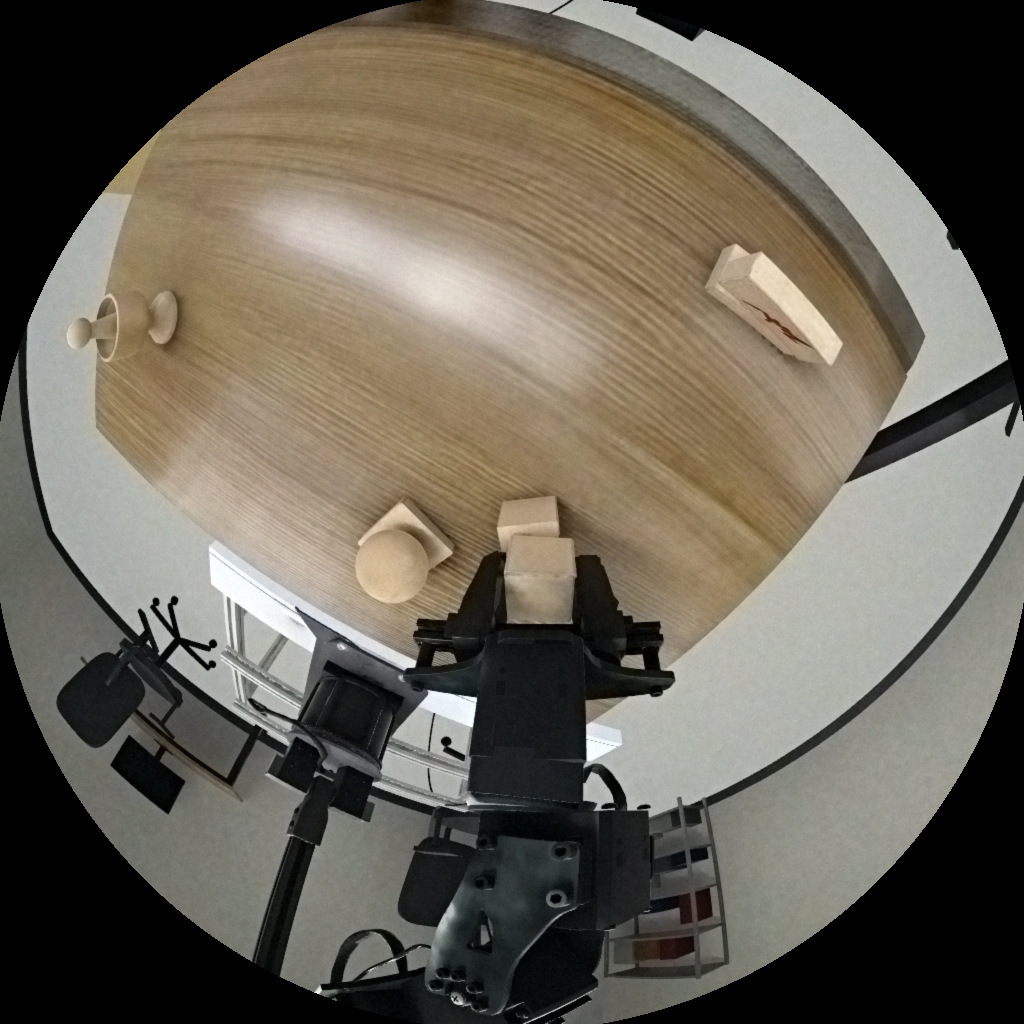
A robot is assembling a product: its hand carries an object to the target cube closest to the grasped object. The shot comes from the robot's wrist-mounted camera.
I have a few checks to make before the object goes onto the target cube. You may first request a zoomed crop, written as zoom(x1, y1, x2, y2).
zoom(500, 500, 630, 630)
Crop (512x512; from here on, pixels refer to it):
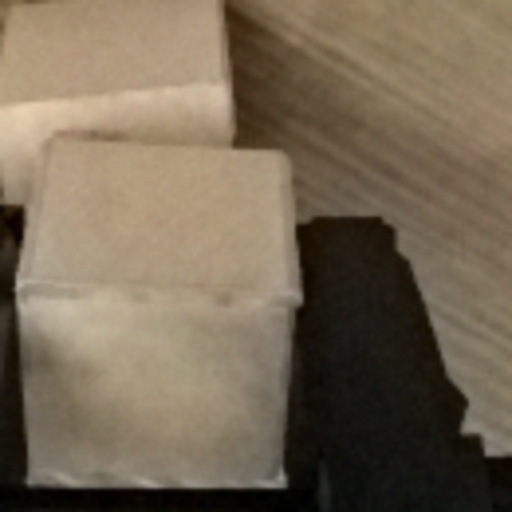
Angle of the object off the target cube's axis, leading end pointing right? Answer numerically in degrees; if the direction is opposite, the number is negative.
1
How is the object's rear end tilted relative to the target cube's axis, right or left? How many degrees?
left, 1 degree
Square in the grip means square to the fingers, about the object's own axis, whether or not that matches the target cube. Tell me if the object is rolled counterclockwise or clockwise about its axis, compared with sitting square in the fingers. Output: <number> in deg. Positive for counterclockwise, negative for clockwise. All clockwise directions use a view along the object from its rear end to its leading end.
-4
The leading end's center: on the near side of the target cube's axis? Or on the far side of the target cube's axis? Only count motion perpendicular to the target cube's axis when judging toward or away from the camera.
far side
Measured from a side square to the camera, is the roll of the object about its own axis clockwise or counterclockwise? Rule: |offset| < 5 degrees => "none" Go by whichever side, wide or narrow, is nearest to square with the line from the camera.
none
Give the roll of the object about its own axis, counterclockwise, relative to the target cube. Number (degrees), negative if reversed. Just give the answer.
-11
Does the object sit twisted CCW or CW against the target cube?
It sits twisted 11° CW.
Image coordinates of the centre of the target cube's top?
[121, 192]
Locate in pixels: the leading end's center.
[161, 243]
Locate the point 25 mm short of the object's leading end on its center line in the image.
[156, 372]
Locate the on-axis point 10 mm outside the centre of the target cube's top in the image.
[118, 237]
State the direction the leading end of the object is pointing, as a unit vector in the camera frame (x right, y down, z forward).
[0.09, -0.48, 0.87]
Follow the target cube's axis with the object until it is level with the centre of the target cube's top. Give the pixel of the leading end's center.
[161, 233]
